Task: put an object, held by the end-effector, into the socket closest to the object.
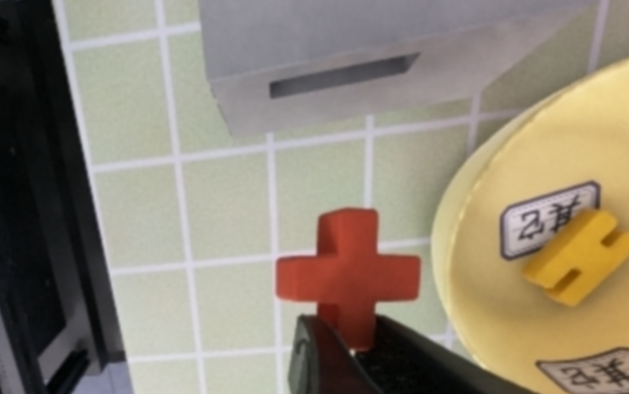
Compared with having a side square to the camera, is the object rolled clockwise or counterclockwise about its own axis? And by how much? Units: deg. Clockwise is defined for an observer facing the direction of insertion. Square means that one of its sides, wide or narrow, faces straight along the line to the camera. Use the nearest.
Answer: 29° clockwise
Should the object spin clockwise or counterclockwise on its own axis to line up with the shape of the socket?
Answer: counterclockwise
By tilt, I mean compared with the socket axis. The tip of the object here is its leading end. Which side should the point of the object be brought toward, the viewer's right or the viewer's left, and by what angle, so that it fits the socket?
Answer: The viewer's left, 5°
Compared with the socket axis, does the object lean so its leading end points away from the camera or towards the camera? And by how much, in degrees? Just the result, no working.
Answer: 4° away
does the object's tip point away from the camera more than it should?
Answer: yes
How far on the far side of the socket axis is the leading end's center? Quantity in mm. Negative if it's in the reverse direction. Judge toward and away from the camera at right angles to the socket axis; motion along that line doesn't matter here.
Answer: 0.5
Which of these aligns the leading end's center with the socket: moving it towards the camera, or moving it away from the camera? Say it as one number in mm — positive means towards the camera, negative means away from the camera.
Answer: 0.5
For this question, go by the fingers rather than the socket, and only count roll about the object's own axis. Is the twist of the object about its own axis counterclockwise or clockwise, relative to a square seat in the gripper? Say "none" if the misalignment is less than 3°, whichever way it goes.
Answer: clockwise
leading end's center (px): x=346, y=210
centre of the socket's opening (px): x=339, y=77
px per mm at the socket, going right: 4.7
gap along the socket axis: 29.7 mm
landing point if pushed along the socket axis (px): x=338, y=78
